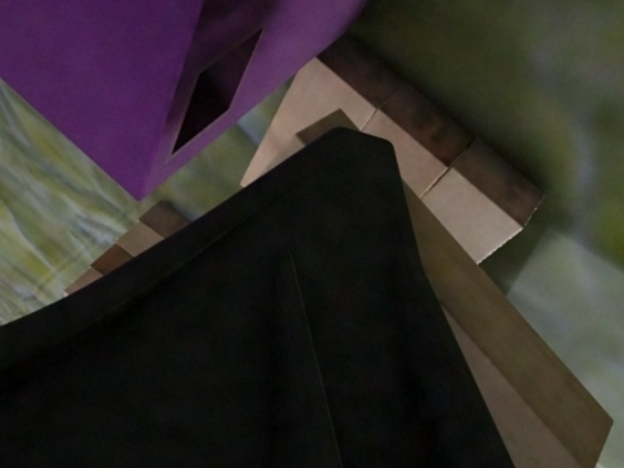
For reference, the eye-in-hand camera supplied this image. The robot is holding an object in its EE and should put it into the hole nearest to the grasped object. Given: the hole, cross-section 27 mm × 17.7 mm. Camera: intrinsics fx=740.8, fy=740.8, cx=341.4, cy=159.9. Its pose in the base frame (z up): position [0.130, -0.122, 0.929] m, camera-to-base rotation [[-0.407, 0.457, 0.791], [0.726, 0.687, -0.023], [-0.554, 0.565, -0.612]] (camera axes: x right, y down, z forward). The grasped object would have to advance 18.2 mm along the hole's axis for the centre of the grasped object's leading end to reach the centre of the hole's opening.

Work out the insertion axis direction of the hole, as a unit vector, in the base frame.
[0.07, -1.00, 0.00]
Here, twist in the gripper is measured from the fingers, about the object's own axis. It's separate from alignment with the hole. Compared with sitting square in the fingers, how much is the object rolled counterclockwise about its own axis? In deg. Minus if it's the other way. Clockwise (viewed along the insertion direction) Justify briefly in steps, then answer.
Across its leading end, its midline runs from (256, 189) to (318, 119)
Square in the fingers, that would run from (260, 187) to (314, 121)
So it's rolled about 6° clockwise
=> -6
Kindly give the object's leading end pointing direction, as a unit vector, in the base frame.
[0.00, -0.99, -0.13]
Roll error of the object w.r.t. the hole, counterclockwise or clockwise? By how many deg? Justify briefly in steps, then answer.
Across its leading end, its midline runs from (256, 189) to (318, 119)
Matched to the hole, that would run from (265, 184) to (309, 124)
So it's rolled about 12° clockwise
=> Clockwise, 12°
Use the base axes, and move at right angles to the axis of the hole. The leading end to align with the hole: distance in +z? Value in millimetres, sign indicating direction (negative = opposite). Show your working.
Move down in the image ≈ -0.2 mm, along [0.58, 0.04, 0.82]
Move away from the camera ≈ -0.2 mm, along [0.81, 0.06, -0.58]
z: -0.2 × 0.82 + -0.2 × -0.58 = 0.0 mm
=> 0.0
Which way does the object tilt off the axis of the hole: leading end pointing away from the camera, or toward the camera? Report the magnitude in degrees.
Away, 1°
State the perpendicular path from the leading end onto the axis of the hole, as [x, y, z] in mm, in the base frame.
[-0.2, 0.0, 0.0]
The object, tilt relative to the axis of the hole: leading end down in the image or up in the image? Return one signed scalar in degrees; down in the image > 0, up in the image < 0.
-8
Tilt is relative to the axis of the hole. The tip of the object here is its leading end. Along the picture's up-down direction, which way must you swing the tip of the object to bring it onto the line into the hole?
Downward
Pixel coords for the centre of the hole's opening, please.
(215, 93)
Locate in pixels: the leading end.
(286, 156)
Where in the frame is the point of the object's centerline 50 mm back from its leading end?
(461, 361)
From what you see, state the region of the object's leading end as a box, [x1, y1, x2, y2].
[232, 106, 340, 204]
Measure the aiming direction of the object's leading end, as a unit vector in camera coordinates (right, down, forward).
[-0.65, -0.75, 0.10]
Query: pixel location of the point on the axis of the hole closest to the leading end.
(286, 155)
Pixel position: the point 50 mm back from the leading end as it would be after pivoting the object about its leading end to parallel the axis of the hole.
(488, 333)
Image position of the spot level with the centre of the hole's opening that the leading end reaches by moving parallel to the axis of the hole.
(215, 94)
